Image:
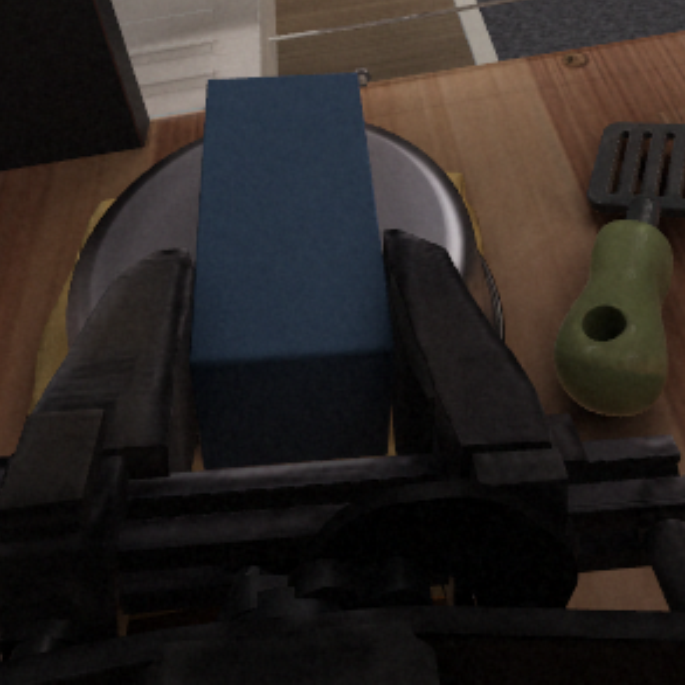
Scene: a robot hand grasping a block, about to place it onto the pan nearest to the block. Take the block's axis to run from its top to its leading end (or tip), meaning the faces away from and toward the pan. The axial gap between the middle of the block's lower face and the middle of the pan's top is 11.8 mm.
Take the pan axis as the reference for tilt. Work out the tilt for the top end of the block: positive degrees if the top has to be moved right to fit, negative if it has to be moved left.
-7.6°
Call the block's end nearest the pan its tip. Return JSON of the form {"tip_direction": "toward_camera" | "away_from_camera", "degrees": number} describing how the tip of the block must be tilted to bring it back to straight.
{"tip_direction": "toward_camera", "degrees": 4.5}
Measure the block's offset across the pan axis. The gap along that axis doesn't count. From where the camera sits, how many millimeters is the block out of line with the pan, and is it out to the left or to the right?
1.6 mm, to the right
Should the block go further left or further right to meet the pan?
left
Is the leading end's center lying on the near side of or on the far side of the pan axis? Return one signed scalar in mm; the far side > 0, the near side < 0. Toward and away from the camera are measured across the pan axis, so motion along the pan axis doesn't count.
-26.2
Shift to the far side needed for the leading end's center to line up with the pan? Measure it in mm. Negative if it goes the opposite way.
26.2
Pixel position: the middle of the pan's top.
(267, 243)
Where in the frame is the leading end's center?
(290, 301)
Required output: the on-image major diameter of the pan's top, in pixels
402
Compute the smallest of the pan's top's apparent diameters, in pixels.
303
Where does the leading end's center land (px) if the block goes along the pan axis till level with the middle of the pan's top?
(300, 340)
